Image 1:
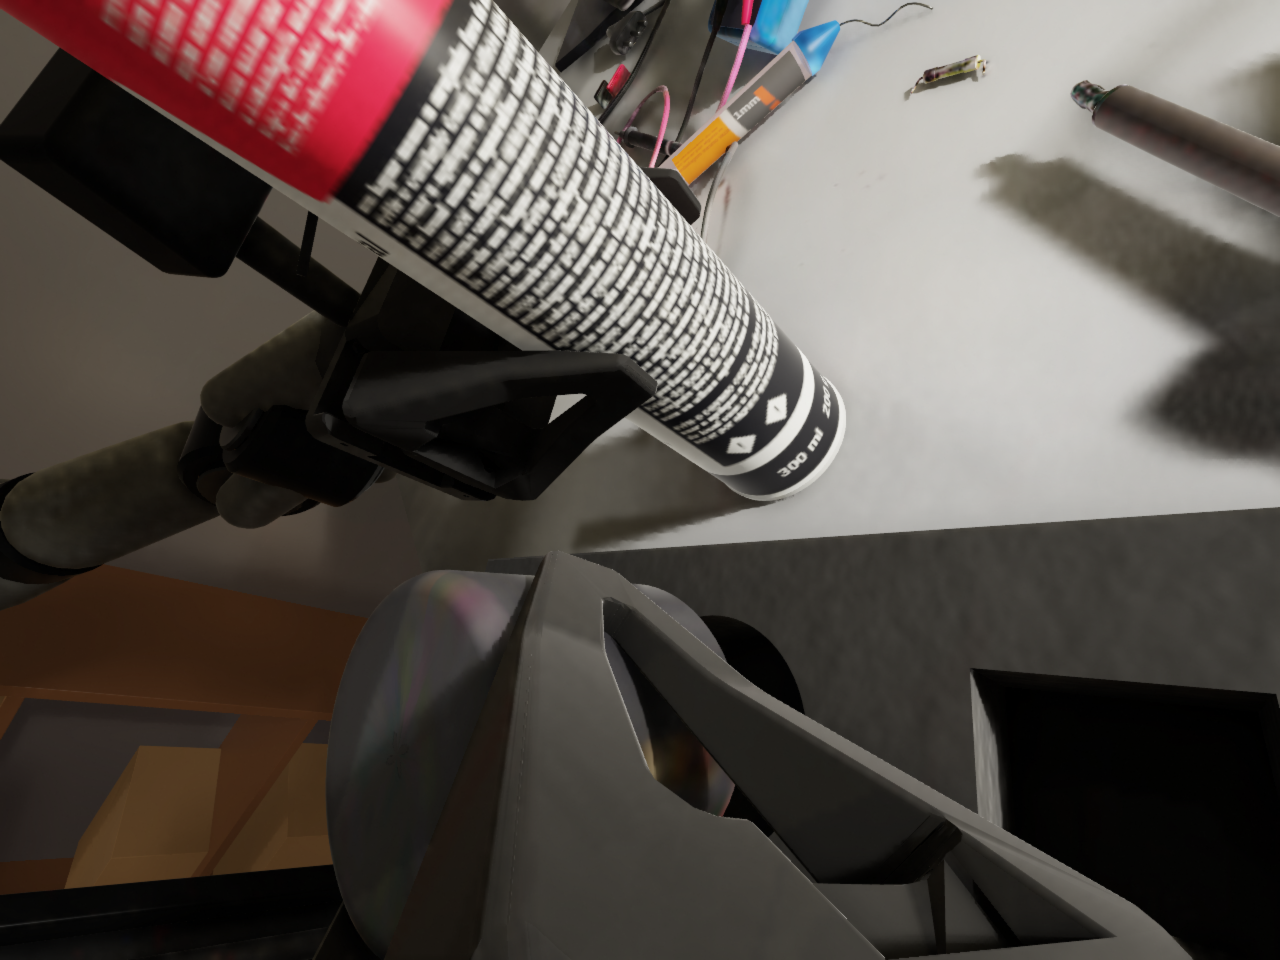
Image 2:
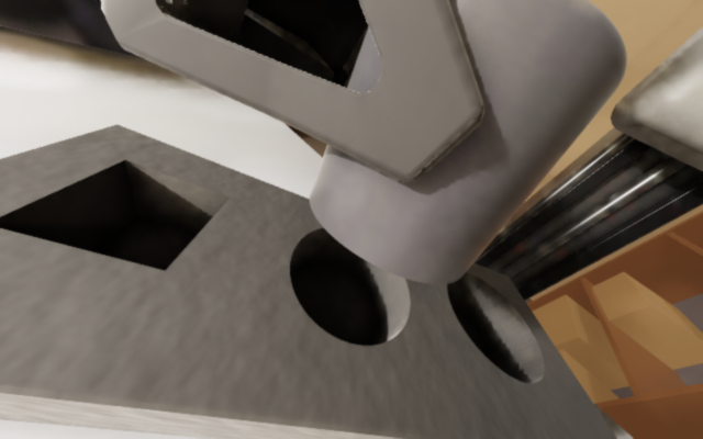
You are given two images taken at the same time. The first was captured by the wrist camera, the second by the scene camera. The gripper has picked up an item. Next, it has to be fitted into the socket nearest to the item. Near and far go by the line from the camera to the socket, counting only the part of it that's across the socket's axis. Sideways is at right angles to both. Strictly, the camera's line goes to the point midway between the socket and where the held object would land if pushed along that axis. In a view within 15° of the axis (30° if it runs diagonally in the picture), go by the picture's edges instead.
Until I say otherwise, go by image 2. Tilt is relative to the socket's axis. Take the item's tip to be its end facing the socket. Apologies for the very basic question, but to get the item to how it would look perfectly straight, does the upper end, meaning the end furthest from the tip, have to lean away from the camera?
No
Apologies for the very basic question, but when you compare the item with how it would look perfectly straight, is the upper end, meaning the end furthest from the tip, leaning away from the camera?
Yes
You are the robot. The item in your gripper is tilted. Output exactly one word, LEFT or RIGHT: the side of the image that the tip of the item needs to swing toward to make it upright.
LEFT
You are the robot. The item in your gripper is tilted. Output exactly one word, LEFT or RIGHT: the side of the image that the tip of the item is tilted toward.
RIGHT
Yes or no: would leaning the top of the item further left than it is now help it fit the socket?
no
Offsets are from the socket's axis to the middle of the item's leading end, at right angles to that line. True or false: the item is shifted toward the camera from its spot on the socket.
True
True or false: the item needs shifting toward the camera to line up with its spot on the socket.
False
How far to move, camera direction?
2.0 mm away from the camera.
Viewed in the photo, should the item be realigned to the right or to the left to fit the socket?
Right
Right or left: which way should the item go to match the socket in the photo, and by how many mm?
Right, 2.2 mm
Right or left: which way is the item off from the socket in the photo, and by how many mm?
Left, 2.2 mm
